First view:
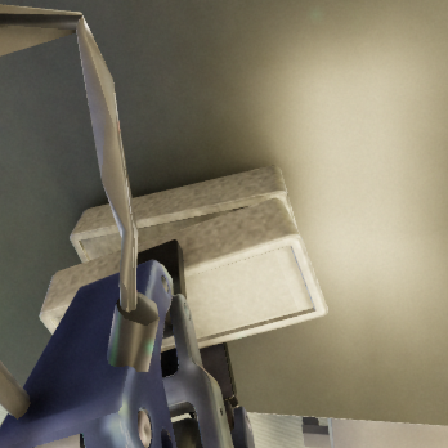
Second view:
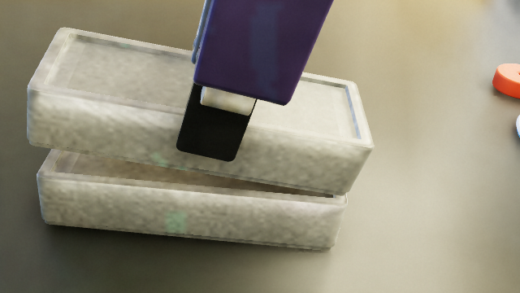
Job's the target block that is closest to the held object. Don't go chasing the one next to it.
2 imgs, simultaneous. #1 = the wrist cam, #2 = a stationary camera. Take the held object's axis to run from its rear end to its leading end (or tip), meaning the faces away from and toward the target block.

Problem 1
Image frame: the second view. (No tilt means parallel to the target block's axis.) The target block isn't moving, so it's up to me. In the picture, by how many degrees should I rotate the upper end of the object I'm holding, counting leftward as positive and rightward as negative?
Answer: 7°
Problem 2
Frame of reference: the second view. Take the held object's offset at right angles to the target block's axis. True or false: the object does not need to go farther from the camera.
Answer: False
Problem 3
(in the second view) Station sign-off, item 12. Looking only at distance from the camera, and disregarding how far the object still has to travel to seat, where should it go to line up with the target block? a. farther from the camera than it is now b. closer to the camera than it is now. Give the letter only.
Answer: a
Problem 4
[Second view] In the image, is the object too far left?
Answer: Yes
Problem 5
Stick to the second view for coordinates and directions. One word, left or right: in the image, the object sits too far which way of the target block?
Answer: left
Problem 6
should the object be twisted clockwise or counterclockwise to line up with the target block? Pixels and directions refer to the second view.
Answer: clockwise
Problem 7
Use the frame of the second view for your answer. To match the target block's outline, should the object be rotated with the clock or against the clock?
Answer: with
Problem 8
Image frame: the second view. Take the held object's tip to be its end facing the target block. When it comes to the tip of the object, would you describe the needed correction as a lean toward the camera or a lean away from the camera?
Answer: Toward
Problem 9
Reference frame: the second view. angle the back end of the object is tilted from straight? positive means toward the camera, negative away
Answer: +4°
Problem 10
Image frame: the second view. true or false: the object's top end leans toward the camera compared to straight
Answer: true
